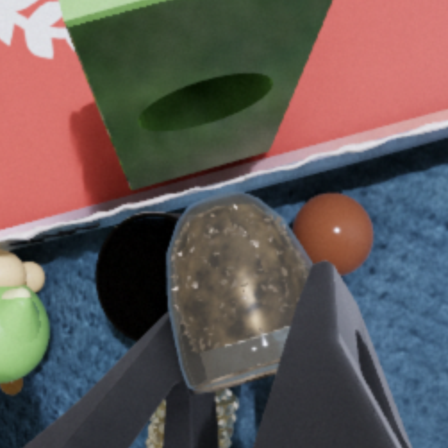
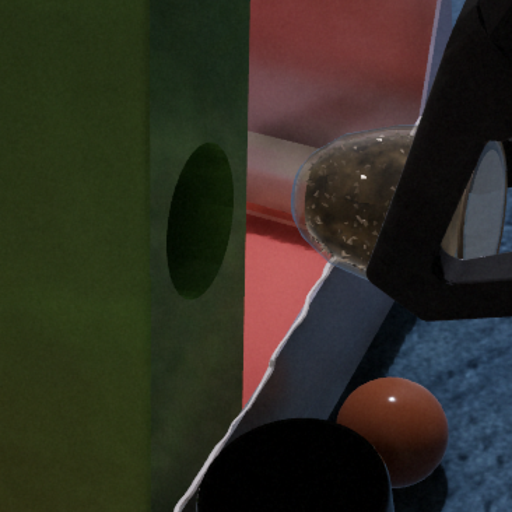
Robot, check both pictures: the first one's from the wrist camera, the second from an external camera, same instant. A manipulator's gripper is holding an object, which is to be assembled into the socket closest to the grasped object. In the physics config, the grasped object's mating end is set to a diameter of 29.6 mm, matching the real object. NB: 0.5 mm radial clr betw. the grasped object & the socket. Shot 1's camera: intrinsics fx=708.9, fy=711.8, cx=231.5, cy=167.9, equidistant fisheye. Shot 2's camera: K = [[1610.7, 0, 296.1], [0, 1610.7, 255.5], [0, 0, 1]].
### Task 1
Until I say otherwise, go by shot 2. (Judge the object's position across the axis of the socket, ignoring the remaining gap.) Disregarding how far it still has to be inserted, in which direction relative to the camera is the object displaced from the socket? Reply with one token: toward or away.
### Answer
toward
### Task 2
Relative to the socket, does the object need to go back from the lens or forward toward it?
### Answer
Back from the lens, 8.1 mm.
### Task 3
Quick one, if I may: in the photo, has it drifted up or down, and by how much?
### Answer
Up, 7.8 mm
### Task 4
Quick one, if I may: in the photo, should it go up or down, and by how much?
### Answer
Down, 7.8 mm
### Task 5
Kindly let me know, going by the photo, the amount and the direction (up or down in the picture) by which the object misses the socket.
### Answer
Up, 7.8 mm
